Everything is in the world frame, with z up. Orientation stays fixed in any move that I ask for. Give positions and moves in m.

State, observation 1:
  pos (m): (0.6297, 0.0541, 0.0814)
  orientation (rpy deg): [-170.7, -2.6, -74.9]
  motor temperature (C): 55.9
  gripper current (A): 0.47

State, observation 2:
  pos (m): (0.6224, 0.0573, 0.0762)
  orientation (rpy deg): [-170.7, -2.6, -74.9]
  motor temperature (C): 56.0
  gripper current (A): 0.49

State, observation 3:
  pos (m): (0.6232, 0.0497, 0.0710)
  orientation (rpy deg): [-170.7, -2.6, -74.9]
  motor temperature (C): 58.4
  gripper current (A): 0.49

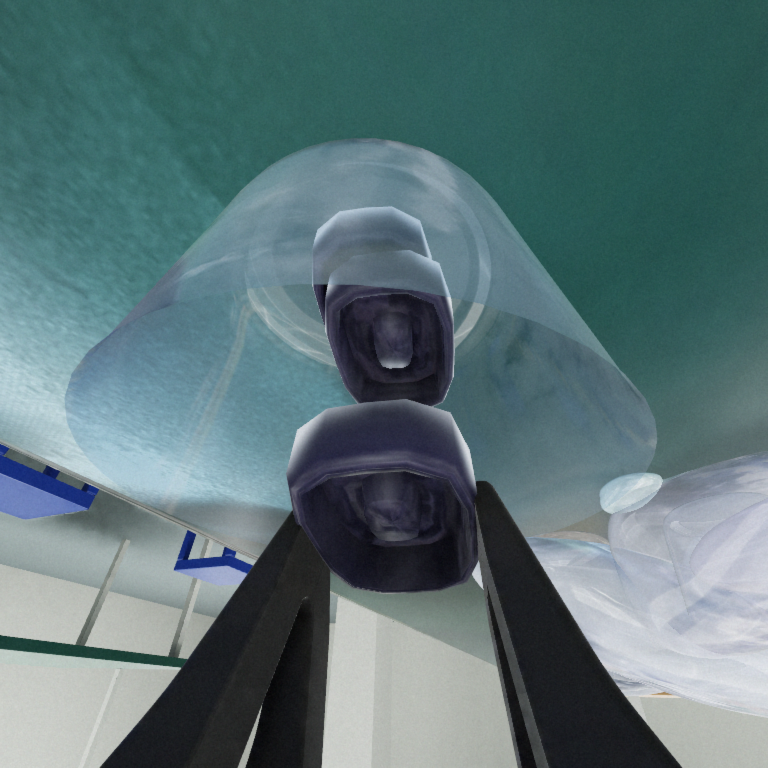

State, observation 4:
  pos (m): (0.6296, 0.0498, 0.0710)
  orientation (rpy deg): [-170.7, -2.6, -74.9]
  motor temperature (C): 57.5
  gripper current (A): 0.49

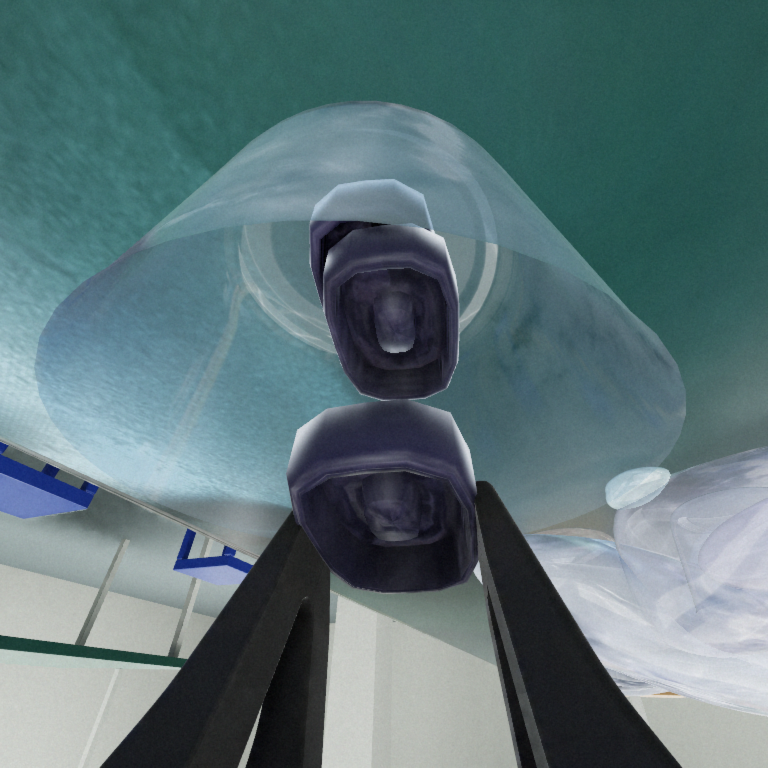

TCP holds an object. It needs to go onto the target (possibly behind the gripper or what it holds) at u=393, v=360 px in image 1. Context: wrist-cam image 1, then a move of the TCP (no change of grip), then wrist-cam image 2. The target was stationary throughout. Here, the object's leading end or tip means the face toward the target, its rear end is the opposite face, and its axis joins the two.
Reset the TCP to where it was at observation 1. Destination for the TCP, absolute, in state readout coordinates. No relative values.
(0.6297, 0.0541, 0.0814)
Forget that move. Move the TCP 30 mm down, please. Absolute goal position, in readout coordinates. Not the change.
(0.6296, 0.0498, 0.0410)
